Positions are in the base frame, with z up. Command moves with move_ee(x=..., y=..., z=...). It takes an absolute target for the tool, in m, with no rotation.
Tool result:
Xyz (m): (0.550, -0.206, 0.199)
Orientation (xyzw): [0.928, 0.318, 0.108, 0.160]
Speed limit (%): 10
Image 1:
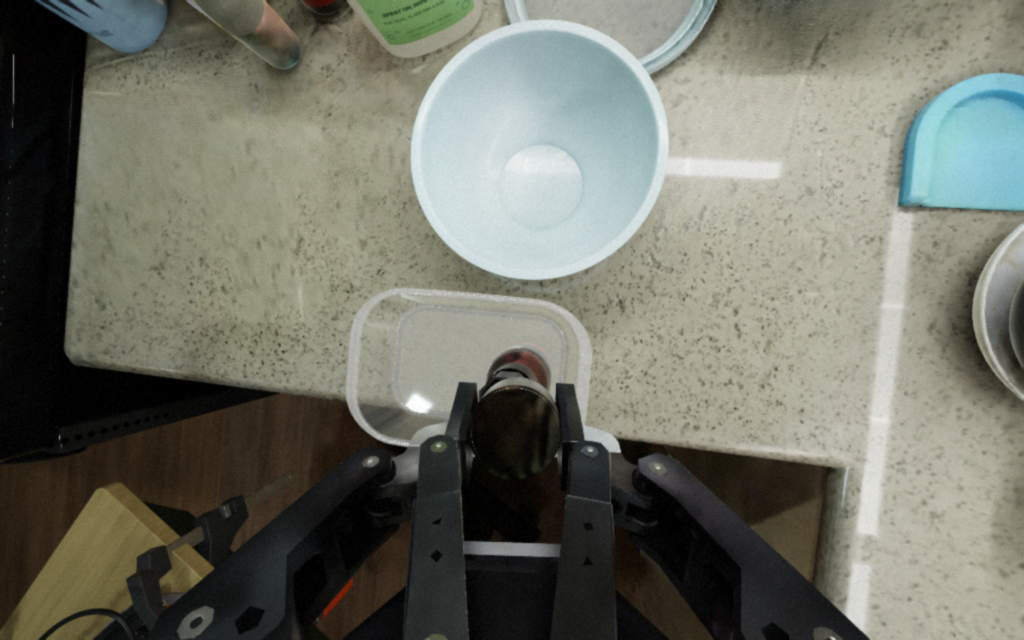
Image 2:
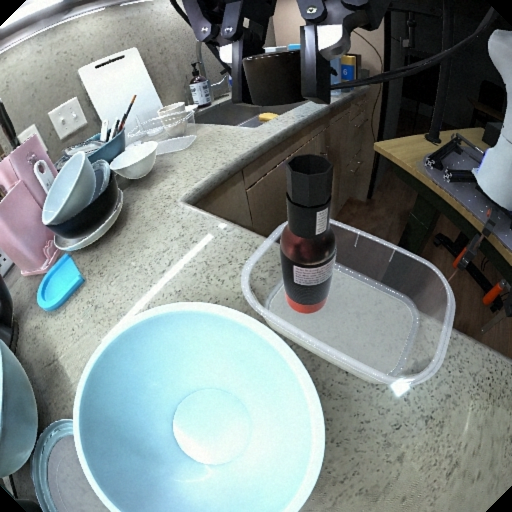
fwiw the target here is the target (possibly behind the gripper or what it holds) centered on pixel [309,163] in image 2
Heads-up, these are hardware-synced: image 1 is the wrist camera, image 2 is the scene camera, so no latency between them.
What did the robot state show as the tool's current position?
(0.550, -0.206, 0.199)
